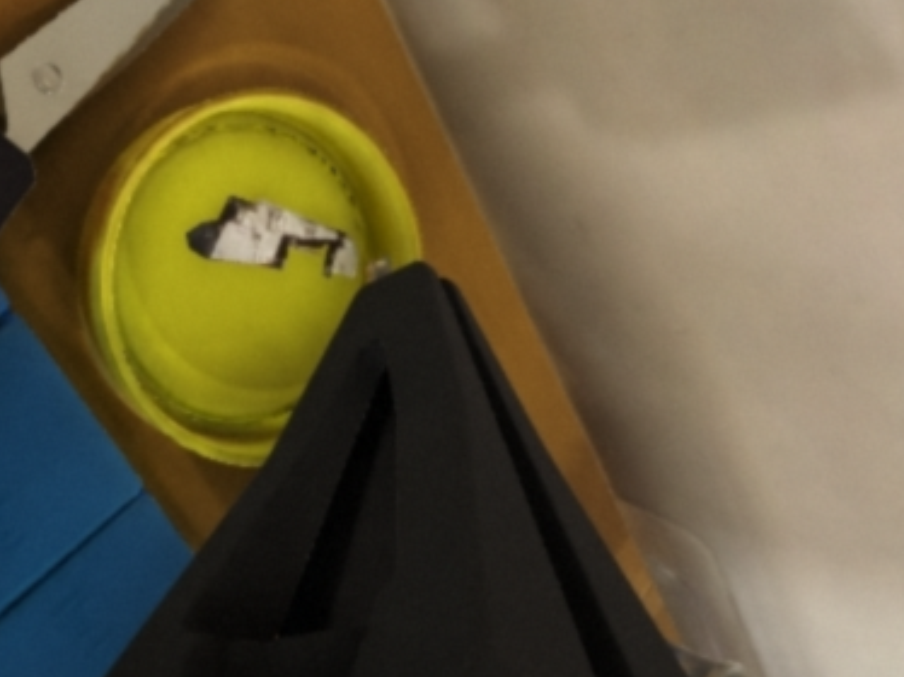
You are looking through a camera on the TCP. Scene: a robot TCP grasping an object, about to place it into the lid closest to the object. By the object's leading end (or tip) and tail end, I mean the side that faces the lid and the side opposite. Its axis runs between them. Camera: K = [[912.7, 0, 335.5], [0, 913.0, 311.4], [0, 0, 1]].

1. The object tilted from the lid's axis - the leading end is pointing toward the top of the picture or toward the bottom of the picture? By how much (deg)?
Unclear from this view: somewhere between 16° up and 12° down. A closer look or another angle would help.
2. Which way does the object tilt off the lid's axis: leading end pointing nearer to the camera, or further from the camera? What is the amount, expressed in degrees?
Can't tell exactly from this view: probably between 12° nearer and 17° further. A closer look or another angle would help.
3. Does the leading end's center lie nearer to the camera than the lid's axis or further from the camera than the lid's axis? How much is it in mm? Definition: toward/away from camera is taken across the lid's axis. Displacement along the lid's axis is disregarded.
Nearer, 0.5 mm
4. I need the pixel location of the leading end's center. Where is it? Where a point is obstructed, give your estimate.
x=376, y=282
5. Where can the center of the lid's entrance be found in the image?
x=282, y=280
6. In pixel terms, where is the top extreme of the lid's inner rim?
x=301, y=101
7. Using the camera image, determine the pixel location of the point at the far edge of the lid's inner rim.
x=417, y=294
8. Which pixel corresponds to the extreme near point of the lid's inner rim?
x=112, y=262
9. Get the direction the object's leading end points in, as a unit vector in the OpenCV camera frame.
[-0.58, -0.10, 0.81]
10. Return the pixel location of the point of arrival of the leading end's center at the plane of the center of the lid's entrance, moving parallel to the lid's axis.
x=281, y=273
